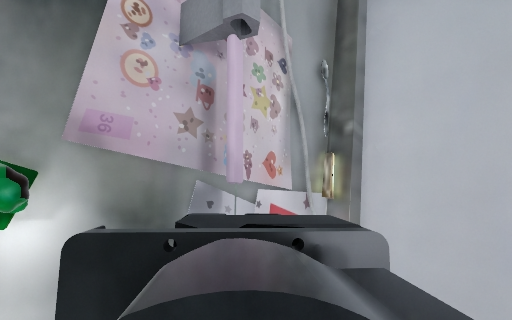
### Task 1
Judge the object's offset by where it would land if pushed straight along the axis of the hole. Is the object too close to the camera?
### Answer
No.
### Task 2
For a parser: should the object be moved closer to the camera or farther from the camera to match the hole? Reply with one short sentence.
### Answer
It should be moved closer to the camera.
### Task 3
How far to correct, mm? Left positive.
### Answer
-4.3 mm
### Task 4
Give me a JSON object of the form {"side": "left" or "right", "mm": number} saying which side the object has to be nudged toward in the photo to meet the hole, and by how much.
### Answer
{"side": "right", "mm": 4.3}
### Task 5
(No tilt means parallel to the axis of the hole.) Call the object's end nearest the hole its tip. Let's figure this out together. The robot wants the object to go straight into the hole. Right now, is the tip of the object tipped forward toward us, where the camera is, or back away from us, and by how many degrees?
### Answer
Back away from us, 2 degrees.
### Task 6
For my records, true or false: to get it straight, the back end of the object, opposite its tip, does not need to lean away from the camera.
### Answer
False
